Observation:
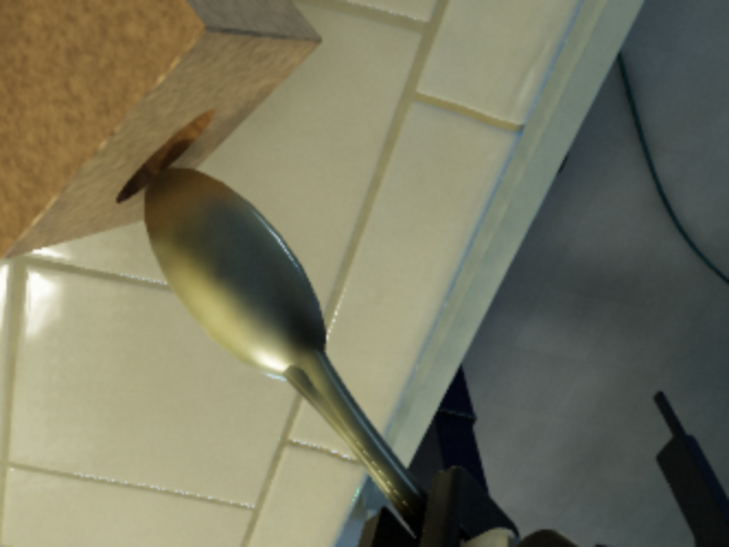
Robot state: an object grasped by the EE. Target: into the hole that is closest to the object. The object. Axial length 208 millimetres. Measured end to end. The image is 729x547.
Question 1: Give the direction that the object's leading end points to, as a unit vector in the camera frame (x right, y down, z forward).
[-0.62, -0.78, 0.10]

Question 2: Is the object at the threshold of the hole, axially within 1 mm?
Yes

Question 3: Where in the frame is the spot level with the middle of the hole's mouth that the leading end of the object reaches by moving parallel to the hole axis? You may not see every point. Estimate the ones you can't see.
(153, 175)

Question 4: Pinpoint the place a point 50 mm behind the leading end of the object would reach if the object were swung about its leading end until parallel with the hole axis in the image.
(279, 346)

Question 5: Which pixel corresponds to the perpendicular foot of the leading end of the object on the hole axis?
(164, 158)

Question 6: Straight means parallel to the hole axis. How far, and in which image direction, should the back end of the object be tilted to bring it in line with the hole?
2° to the left

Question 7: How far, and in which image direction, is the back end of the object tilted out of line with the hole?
2° to the right

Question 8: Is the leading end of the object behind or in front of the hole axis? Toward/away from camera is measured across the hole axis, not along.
Behind

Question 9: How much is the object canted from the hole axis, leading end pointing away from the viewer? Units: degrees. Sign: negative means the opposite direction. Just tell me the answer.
-3

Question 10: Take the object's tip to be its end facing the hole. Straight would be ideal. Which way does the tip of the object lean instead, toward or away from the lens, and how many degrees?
Toward the lens, 3°
